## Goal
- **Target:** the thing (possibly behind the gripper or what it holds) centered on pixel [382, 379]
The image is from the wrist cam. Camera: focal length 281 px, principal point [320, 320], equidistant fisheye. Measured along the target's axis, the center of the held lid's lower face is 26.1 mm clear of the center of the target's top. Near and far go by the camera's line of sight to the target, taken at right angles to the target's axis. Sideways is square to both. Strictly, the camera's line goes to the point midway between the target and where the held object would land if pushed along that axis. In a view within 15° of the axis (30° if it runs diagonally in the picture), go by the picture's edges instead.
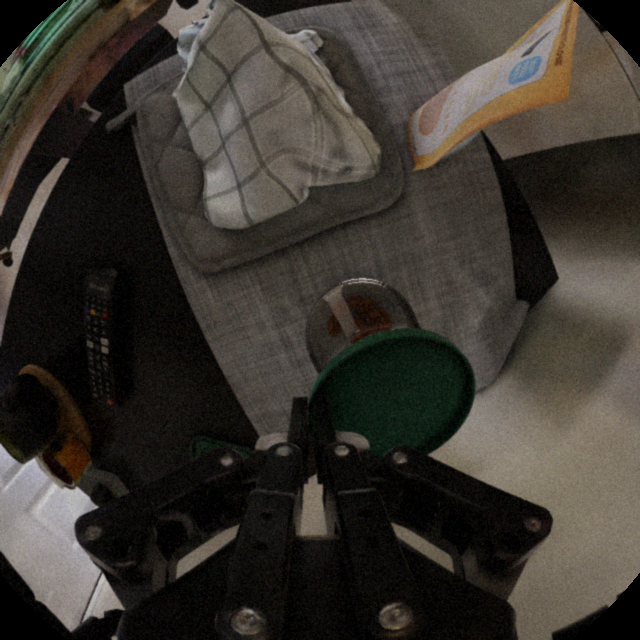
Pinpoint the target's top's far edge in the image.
[400, 418]

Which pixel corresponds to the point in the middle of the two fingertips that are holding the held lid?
[311, 414]

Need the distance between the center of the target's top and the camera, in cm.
16.9 cm

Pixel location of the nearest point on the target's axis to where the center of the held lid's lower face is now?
[394, 404]

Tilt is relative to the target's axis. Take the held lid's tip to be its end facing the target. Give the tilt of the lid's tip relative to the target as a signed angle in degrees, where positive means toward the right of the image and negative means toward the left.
+2°

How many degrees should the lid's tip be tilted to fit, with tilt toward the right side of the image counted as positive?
-2°

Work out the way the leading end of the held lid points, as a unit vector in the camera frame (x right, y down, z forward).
[-0.03, -0.39, 0.92]

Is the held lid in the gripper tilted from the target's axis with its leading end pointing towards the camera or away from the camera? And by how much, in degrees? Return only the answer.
Towards, 4 degrees

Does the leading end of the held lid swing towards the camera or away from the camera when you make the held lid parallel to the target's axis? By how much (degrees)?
Away, 4 degrees

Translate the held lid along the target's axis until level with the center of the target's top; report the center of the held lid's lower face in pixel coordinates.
[382, 379]

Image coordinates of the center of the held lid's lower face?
[393, 404]
